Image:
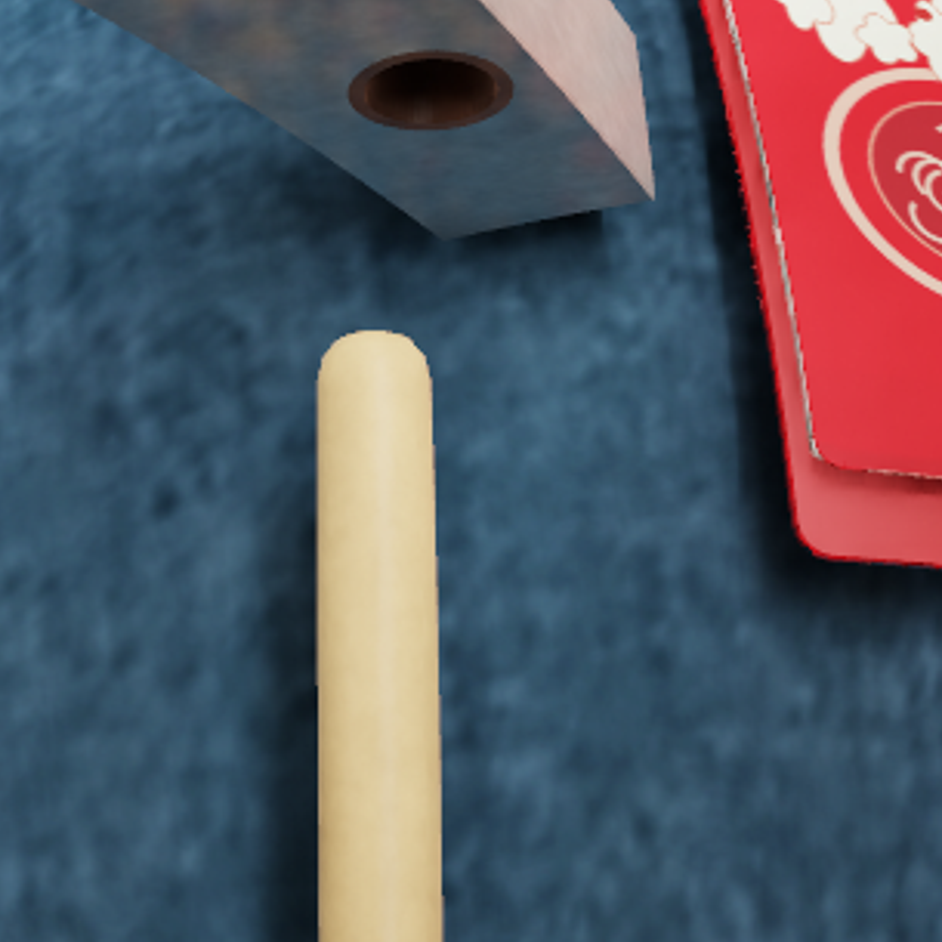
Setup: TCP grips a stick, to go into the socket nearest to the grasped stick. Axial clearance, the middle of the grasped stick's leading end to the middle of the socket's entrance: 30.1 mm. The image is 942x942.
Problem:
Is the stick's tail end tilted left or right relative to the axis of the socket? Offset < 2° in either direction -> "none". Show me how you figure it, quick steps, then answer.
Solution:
Leading end at [373, 336]
50 mm back along its center line: [379, 744]
If it were straight, that would be at [390, 744]
The difference has a component of 11.0 px left
At about 8.73 px/mm, that's 11.0 / 8.73 = 1.3 mm
Its tail end leans asin(1.3 / 50) = 1° that way, so its leading end points right
Final answer: none

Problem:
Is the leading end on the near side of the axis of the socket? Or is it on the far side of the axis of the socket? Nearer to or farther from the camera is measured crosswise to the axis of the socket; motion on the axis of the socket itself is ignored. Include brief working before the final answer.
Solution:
Leading end at [373, 336], socket at [430, 92]
Gap along the axis ≈ 30.1 mm
Pushed straight in, it lands at [362, 128]
Its miss has a component of 32.6 px to the far side
Scale that way ≈ 3.95 px/mm
Offset = 32.6 / 3.95 = 8.3 mm
Final answer: Far side
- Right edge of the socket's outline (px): [498, 91]
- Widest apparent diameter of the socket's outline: 134 px
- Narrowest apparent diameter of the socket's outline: 64 px
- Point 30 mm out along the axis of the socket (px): [445, 307]
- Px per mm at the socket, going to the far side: 4.1
